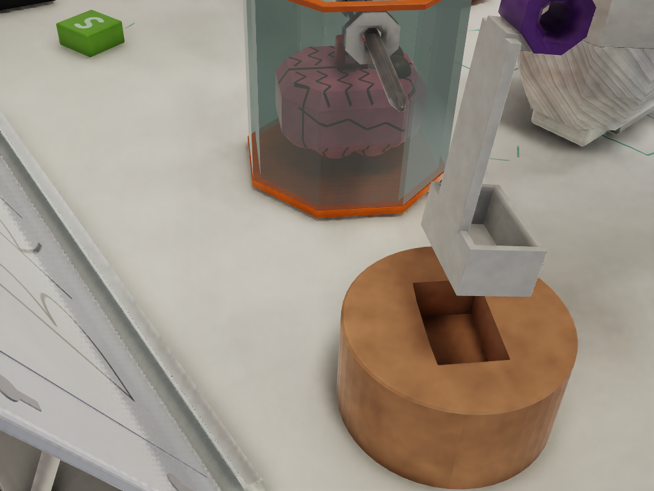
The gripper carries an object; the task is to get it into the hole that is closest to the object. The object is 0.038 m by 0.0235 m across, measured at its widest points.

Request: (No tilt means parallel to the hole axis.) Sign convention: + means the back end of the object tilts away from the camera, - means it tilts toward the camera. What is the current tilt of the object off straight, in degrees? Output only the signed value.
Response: +8.5
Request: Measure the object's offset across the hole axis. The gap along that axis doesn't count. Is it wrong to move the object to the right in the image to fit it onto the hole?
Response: Yes
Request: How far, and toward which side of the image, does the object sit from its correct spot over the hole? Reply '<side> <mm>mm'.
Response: right 0.9mm
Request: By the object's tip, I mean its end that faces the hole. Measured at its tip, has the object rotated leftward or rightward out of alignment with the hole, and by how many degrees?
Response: Leftward, 4.5°
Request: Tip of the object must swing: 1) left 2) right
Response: 2
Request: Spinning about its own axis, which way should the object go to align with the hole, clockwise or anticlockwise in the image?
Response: It should go clockwise.
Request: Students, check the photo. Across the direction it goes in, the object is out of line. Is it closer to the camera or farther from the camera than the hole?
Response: Closer
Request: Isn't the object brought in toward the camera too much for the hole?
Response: Yes
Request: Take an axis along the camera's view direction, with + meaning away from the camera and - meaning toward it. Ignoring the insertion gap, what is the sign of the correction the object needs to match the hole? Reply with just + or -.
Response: +
